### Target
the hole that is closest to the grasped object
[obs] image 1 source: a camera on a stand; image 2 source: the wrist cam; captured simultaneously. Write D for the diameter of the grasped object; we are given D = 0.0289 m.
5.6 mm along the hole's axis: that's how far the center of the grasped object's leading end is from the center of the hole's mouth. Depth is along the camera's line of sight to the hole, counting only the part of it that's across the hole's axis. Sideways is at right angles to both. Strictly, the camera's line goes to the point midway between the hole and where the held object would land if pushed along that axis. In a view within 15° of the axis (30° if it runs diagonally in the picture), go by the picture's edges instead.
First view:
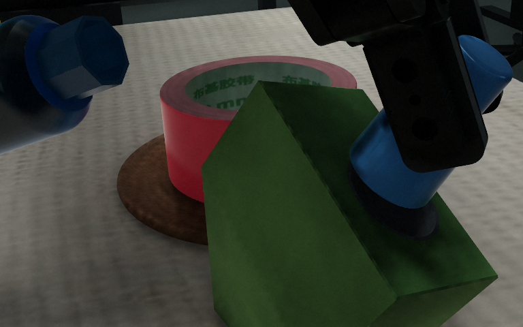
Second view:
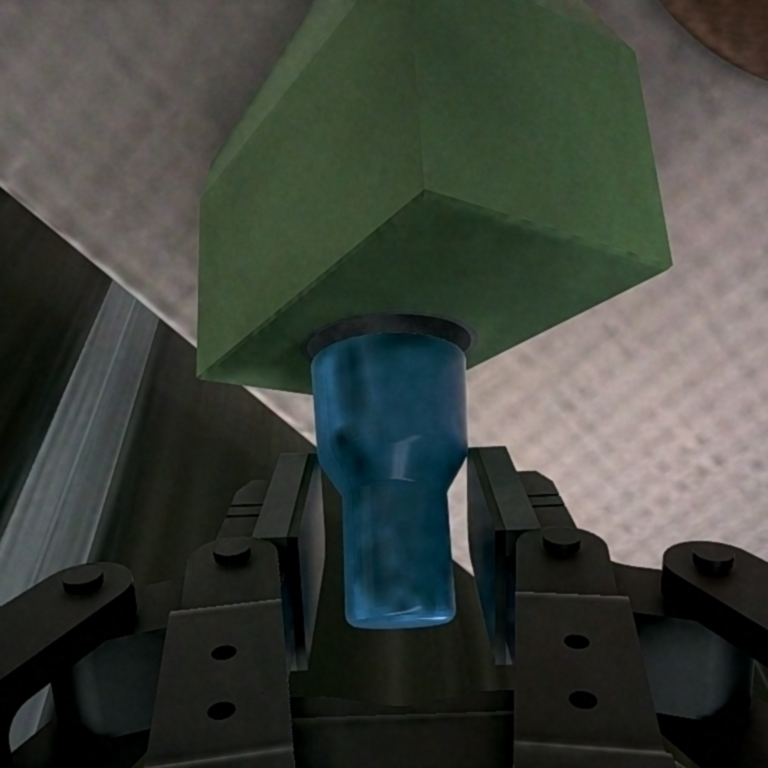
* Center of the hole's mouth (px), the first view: (393, 195)
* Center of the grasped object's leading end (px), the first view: (389, 172)
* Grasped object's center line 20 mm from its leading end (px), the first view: (427, 126)
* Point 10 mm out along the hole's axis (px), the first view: (413, 174)
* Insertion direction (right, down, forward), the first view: [-0.48, 0.66, 0.58]
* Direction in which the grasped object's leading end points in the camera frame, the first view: [-0.45, 0.68, 0.58]
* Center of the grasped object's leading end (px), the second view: (388, 363)
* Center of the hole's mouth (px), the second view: (389, 346)
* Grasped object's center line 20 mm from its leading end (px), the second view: (393, 466)
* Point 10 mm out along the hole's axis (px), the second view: (392, 395)
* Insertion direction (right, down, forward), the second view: [-0.05, -0.95, 0.32]
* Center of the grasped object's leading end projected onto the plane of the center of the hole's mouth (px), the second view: (386, 336)
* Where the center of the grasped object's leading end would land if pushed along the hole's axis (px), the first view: (379, 184)
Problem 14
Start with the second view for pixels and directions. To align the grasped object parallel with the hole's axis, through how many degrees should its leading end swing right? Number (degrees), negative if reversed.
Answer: 0
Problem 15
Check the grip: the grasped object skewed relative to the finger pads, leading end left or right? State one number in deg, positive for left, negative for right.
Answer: 1
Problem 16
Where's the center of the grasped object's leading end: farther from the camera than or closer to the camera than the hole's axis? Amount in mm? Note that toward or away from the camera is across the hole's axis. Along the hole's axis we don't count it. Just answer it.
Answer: 5.7 mm closer
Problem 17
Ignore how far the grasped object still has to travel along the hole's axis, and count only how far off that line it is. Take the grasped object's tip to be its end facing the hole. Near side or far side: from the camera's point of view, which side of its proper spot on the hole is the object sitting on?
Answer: Near side
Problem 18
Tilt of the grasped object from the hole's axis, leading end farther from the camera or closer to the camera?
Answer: Farther
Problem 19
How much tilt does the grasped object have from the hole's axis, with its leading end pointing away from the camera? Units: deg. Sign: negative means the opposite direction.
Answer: 2
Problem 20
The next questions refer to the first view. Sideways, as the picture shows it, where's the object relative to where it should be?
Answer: Too far left
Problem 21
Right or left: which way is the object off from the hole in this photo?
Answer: It's off to the left.
